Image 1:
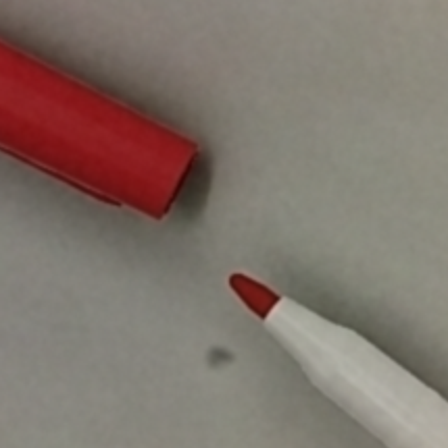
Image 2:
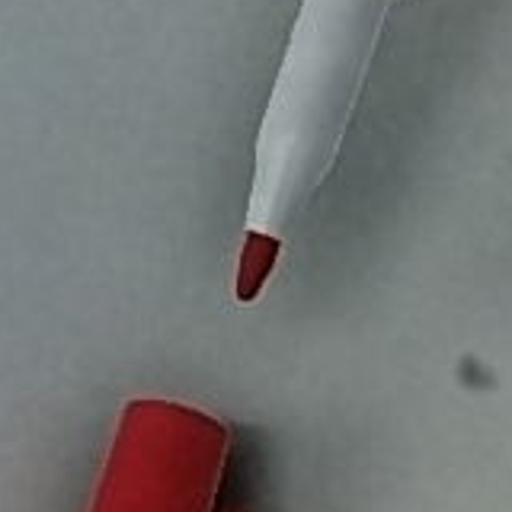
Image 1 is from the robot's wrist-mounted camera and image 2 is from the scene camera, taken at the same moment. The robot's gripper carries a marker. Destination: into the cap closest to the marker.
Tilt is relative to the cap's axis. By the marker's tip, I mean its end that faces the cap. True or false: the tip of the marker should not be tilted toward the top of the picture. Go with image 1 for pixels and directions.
True

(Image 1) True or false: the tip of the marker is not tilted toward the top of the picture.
False

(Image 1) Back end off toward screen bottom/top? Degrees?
Toward screen bottom, 12°

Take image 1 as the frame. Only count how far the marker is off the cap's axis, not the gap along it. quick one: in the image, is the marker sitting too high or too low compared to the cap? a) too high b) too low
b

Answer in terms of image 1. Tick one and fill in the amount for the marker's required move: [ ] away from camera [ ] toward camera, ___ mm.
Away from camera, 4.1 mm

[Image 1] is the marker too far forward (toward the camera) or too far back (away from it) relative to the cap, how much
too far forward, 4.1 mm

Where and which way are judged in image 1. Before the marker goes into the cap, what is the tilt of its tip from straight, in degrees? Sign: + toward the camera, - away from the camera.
-9°

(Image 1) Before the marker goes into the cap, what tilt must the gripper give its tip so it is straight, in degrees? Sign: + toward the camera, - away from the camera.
+9°

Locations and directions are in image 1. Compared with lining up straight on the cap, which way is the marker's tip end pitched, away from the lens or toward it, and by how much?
Away from the lens, 9°
